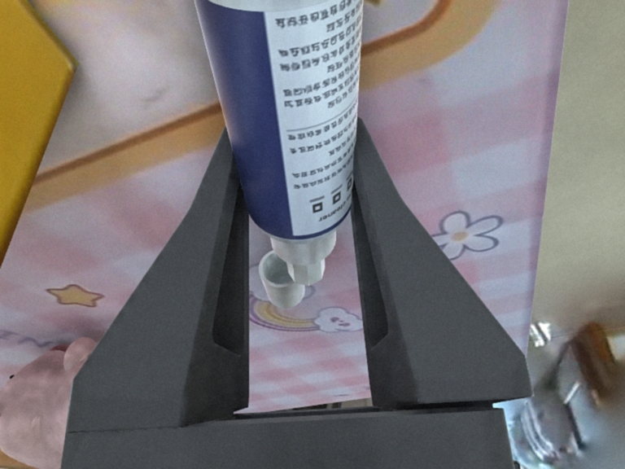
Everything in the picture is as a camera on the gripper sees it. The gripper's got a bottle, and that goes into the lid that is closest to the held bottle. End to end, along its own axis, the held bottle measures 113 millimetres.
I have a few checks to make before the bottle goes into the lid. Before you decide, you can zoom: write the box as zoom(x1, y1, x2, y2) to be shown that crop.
zoom(220, 180, 380, 340)
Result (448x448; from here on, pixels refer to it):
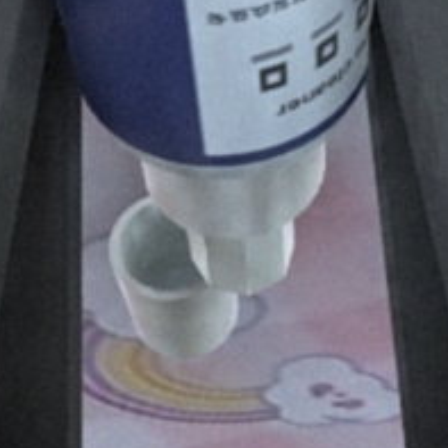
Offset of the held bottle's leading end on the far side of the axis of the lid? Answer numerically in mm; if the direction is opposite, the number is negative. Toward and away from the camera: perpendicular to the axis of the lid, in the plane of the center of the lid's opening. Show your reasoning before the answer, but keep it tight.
Leading end at (242, 251), lid at (171, 243)
Gap along the axis ≈ 10.7 mm
Pushed straight in, it lands at (247, 287)
Its miss has a component of 55.8 px to the near side
Scale that way ≈ 6.09 px/mm
Offset = 55.8 / 6.09 = 9.2 mm
So: -9.2
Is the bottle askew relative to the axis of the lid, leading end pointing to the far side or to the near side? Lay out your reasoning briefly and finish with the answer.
If it were straight, the bottle would be seen about 29° from end-on
It's seen about 31° from end-on
Its back end leans 31 - 29 = 2° to the far side, so its leading end points to the near side
So: Near side
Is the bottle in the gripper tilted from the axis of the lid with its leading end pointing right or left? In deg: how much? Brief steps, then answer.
Leading end at (242, 251)
30 mm back along its center line: (229, 117)
If it were straight, that would be at (228, 123)
The difference has a component of 2.1 px right
At about 8.67 px/mm, that's 2.1 / 8.67 = 0.2 mm
Its back end leans asin(0.2 / 30) = 0° that way
So: 0°
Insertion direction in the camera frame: [0.04, 0.56, 0.83]
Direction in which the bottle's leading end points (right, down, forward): [0.04, 0.58, 0.82]
